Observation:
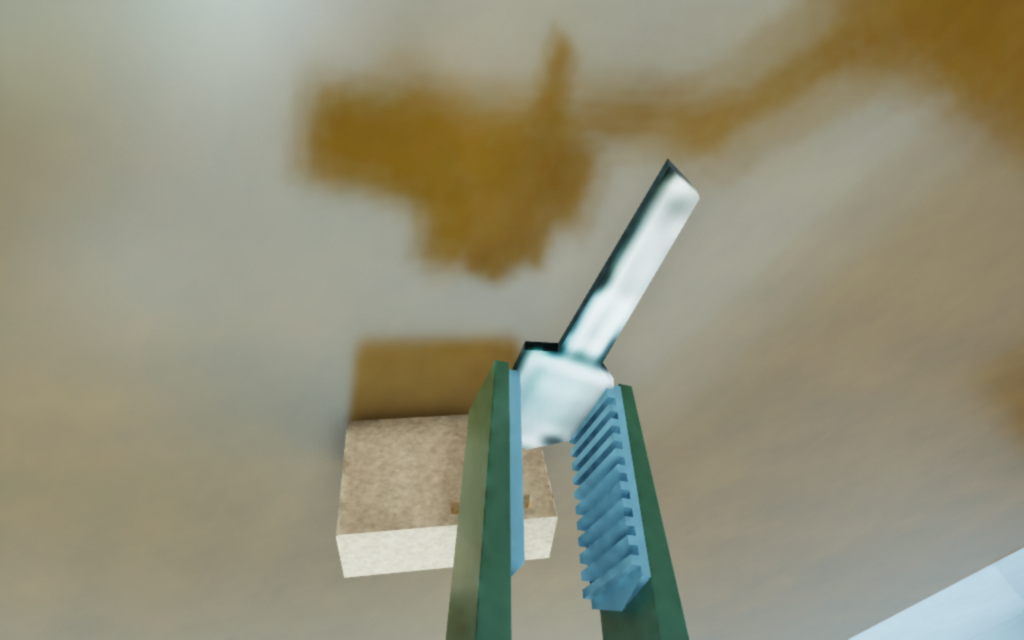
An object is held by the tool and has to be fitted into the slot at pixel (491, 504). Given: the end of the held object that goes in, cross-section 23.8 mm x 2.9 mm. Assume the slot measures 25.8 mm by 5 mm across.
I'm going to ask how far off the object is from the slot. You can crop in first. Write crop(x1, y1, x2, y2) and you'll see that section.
crop(300, 180, 720, 600)
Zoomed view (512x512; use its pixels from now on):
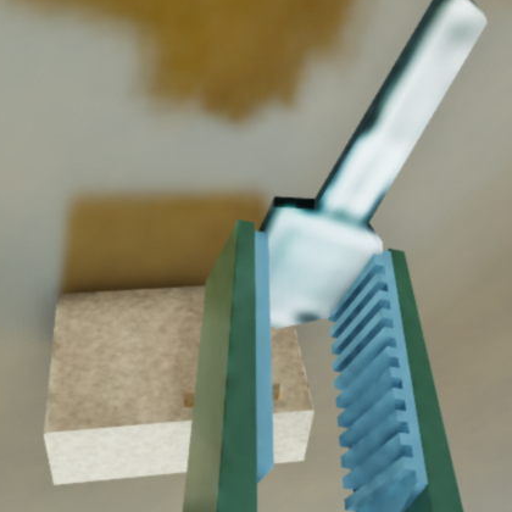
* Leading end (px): (269,321)
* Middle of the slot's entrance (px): (233,395)
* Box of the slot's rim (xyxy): [183, 383, 283, 407]
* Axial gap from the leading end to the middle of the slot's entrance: 31 mm
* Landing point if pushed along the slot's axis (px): (259,397)
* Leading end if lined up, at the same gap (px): (240,318)
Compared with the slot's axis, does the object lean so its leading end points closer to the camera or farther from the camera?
Farther
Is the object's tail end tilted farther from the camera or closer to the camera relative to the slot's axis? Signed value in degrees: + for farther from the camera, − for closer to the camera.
-4
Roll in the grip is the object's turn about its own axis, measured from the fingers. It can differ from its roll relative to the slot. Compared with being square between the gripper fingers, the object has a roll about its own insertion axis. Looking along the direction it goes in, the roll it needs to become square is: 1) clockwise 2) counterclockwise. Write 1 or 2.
2
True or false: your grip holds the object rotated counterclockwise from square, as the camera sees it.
False
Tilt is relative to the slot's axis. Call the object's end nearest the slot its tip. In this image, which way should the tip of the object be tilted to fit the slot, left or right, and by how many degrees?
Right, 14 degrees
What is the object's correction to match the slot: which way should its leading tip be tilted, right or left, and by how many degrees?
Right, 14 degrees
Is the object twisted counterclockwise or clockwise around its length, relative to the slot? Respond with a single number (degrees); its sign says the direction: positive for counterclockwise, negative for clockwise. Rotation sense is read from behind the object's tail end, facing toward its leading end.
-12
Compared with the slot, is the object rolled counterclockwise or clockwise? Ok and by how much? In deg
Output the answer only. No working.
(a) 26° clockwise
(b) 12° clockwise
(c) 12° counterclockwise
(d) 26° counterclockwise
b
